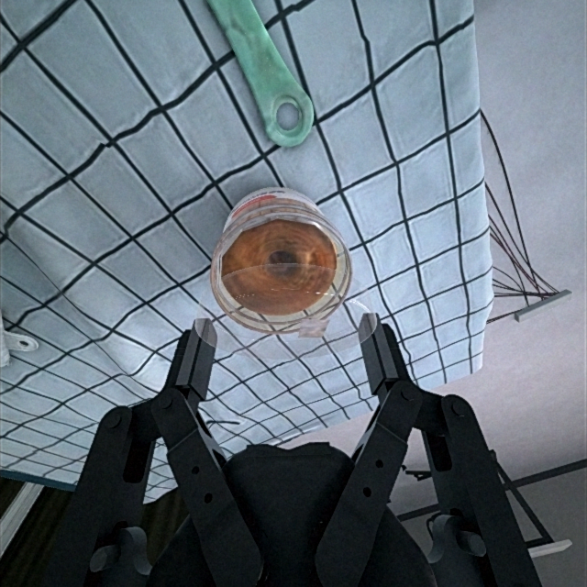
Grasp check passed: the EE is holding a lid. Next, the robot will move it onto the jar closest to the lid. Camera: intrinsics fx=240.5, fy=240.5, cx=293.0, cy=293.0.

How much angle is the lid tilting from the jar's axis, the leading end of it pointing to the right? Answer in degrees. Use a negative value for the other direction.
+7

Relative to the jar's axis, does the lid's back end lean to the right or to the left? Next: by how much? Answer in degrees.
Left, 7°

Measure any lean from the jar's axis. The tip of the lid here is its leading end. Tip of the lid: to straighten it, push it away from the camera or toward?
Away

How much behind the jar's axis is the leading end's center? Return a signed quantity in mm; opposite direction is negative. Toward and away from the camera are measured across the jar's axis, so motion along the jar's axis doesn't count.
+3.5

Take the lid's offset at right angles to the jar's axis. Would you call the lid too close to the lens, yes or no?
No

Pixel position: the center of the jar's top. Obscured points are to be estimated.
[284, 284]

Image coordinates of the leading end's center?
[286, 314]

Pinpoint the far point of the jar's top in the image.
[291, 334]

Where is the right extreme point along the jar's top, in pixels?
[353, 273]

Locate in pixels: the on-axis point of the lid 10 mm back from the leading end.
[287, 332]

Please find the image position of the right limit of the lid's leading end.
[370, 310]

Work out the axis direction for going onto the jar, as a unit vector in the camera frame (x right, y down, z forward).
[-0.12, -0.58, 0.81]

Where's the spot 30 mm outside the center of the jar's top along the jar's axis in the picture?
[289, 317]

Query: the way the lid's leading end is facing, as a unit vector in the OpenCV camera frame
[-0.03, -0.86, 0.51]

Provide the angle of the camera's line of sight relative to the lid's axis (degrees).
64°

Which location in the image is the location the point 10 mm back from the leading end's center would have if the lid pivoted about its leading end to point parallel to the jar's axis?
[288, 327]

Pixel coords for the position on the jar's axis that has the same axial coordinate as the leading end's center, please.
[288, 308]
